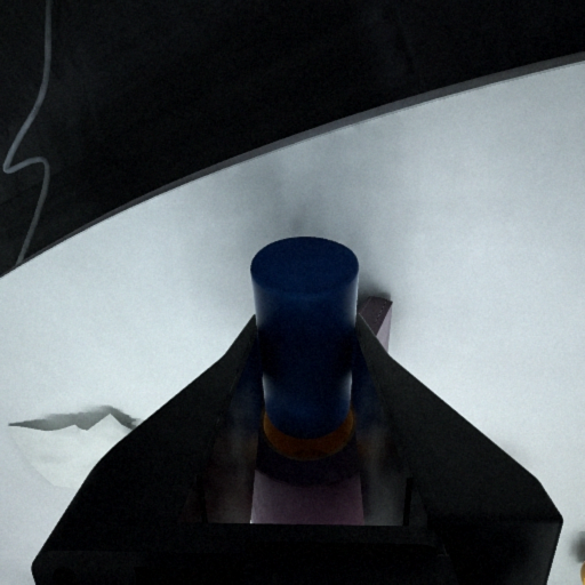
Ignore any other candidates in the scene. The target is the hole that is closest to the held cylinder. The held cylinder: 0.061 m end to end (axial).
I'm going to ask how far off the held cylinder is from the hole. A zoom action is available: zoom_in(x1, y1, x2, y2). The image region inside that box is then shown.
zoom_in(160, 180, 510, 530)
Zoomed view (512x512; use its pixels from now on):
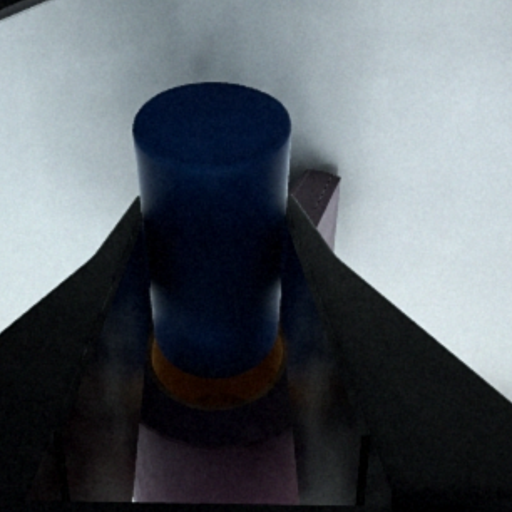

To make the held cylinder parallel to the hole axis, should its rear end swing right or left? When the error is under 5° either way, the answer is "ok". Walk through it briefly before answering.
Leading end at (216, 328)
50 mm back along its center line: (213, 165)
If it were straight, that would be at (209, 156)
The difference has a component of 3.8 px right
At about 5.02 px/mm, that's 3.8 / 5.02 = 0.8 mm
Its rear end leans asin(0.8 / 50) = 1° that way, so its leading end points left
=> ok

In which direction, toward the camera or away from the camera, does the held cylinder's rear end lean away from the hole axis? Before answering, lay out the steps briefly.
If it were straight, the held cylinder would be seen about 42° from end-on
It's seen about 39° from end-on
Its rear end leans 42 - 39 = 3° toward the camera, so its leading end points away from the camera
=> Toward

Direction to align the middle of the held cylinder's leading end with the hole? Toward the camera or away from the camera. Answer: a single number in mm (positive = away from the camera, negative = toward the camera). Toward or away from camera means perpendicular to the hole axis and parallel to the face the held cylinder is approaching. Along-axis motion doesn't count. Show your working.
Leading end at (216, 328), hole at (217, 349)
Gap along the axis ≈ 1.1 mm
Pushed straight in, it lands at (216, 331)
Its miss has a component of 17.6 px away from the camera
Scale that way ≈ 3.24 px/mm
Offset = 17.6 / 3.24 = 5.4 mm
=> -5.4

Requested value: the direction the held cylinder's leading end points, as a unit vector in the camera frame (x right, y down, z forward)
[0.03, 0.80, 0.60]

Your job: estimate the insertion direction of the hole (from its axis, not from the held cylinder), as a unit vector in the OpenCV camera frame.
[0.05, 0.83, 0.55]
